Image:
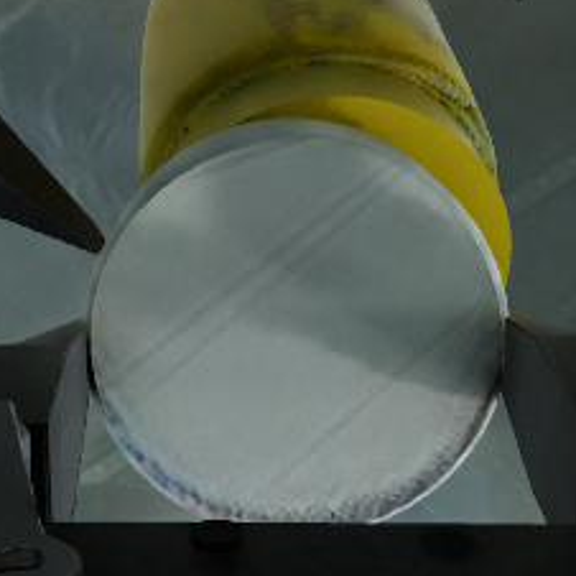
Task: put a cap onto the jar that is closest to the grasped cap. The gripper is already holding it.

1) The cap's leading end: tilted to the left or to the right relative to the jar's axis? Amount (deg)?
0°

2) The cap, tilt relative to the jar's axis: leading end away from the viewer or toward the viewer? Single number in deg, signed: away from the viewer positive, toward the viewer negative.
13

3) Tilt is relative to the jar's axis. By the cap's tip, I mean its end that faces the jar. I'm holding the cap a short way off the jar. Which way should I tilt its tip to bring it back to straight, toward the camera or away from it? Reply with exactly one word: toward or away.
toward

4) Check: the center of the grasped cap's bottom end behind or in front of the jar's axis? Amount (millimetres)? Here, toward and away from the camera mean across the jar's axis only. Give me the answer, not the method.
Behind, 2.9 mm

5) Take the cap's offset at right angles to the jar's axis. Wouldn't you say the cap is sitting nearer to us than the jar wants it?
No

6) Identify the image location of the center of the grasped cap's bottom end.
(290, 307)

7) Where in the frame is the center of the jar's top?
(332, 259)

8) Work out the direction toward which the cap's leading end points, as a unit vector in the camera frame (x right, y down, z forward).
[0.05, -0.18, 0.98]

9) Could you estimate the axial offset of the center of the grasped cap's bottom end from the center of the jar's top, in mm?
7.1 mm

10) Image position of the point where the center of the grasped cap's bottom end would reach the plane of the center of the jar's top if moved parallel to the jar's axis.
(286, 283)

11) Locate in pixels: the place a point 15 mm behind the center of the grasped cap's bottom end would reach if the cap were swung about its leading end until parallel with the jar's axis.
(297, 363)
